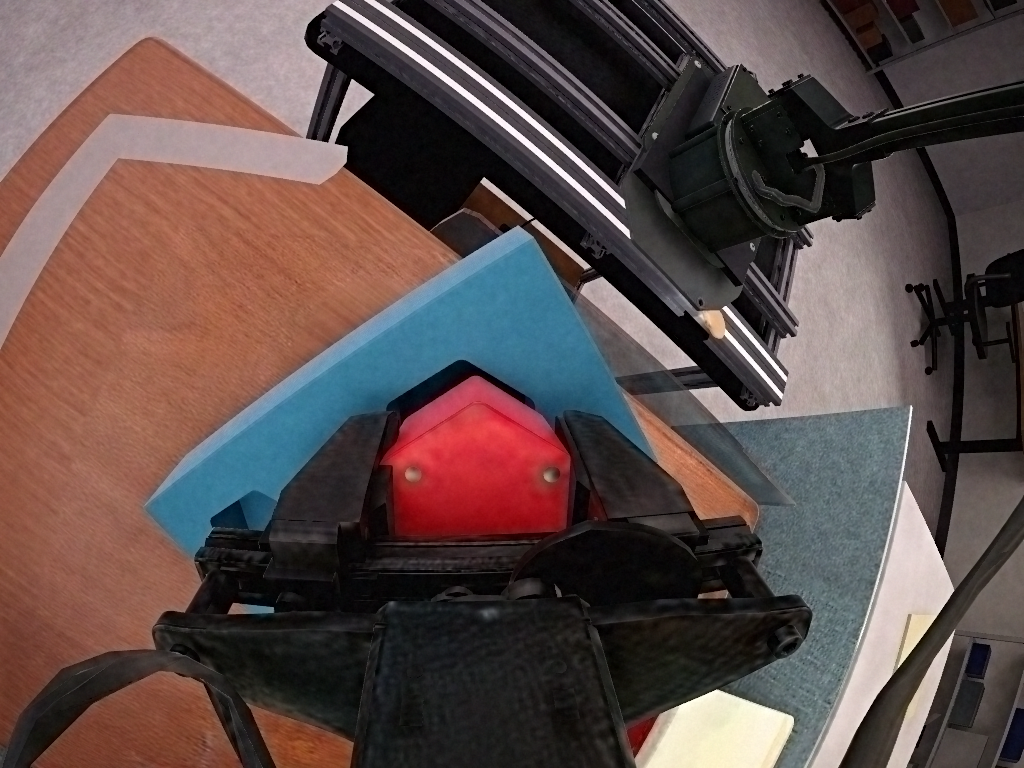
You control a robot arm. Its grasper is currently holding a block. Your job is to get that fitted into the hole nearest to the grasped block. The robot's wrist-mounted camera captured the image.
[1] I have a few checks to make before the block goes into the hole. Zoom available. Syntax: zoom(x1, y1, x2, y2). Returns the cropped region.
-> zoom(320, 280, 640, 600)
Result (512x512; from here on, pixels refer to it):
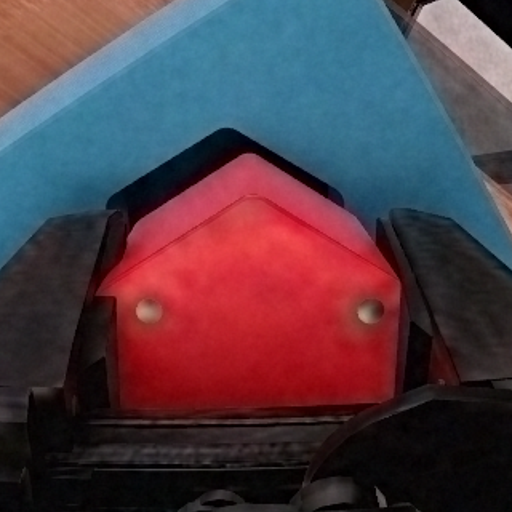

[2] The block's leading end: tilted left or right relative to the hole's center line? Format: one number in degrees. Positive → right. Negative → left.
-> 0

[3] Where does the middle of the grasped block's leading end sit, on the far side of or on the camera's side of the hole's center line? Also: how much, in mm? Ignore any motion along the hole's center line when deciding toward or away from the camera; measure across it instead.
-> Far side, 2.1 mm

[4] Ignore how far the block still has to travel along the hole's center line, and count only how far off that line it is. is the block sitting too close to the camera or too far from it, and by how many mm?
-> too far from the camera, 2.1 mm

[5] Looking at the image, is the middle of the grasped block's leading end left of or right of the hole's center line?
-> Right

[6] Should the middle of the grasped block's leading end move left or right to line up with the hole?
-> Left

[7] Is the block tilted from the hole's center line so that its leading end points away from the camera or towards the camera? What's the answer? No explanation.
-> Away

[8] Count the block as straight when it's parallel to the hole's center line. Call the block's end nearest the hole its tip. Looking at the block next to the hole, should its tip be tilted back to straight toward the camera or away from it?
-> Its tip should be tilted back toward the camera.
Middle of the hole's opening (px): [230, 256]
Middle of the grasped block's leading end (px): [251, 283]
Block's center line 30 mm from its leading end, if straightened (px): [258, 394]
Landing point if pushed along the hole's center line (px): [250, 266]
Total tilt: 14 deg
